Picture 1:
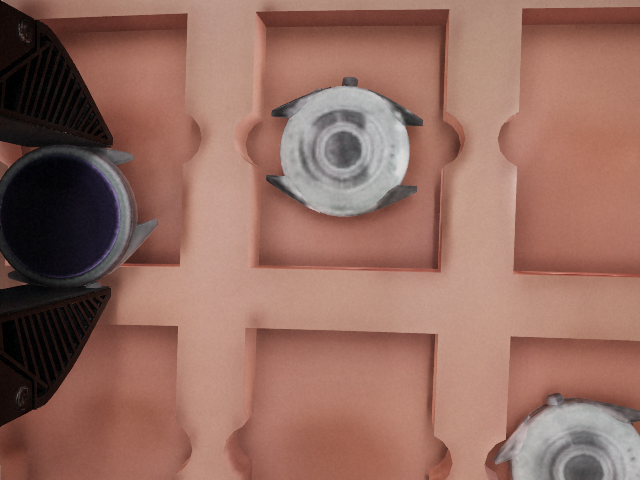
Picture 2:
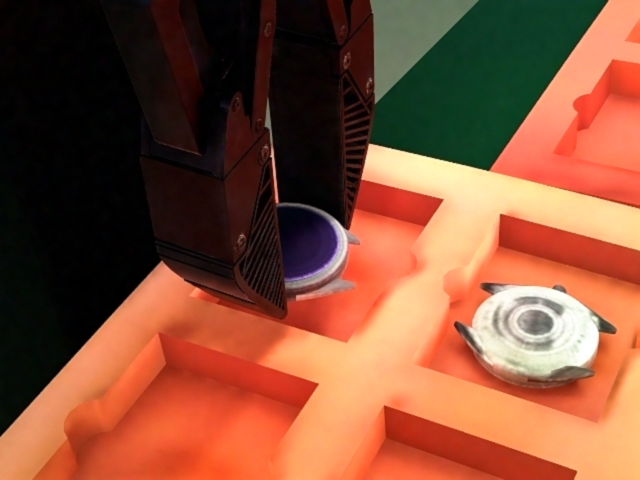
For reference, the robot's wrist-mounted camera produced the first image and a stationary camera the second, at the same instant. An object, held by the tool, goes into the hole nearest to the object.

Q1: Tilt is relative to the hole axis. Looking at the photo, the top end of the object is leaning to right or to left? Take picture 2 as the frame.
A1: right
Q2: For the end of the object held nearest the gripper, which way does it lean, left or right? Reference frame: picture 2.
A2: right
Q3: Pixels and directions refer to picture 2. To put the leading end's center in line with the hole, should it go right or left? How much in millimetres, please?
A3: right, 13.3 mm
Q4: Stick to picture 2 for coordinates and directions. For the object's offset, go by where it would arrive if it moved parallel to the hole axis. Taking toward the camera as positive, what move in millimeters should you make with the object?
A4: -20.1 mm
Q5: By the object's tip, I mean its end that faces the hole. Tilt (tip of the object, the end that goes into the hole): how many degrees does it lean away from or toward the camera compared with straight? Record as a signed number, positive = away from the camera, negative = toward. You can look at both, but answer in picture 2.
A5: 2°
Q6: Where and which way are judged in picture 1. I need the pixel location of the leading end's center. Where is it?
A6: (74, 216)
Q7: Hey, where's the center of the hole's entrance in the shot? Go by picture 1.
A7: (95, 142)
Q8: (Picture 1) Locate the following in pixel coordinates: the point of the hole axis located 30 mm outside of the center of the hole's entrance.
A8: (43, 128)
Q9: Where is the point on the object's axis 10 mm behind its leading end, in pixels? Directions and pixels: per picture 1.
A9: (59, 216)
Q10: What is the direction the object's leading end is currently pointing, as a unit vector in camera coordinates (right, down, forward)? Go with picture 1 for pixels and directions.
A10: [0.05, -0.02, 1.00]
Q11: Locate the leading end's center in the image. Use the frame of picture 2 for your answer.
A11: (285, 263)
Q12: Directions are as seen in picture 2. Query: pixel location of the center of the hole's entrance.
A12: (322, 246)
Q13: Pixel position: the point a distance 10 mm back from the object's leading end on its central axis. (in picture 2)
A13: (285, 241)
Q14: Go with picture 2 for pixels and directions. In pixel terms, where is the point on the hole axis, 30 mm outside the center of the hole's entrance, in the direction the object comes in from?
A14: (316, 179)
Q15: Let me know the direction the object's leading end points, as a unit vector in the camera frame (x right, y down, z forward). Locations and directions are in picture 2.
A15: [0.00, 0.73, 0.69]
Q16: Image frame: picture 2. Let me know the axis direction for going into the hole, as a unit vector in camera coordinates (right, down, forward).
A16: [0.07, 0.75, 0.66]
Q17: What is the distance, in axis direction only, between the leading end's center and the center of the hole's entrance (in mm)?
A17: 11.9 mm
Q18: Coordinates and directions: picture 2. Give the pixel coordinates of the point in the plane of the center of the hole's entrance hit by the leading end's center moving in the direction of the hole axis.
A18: (289, 289)
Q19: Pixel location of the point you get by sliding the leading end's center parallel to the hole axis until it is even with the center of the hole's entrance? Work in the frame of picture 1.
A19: (92, 217)
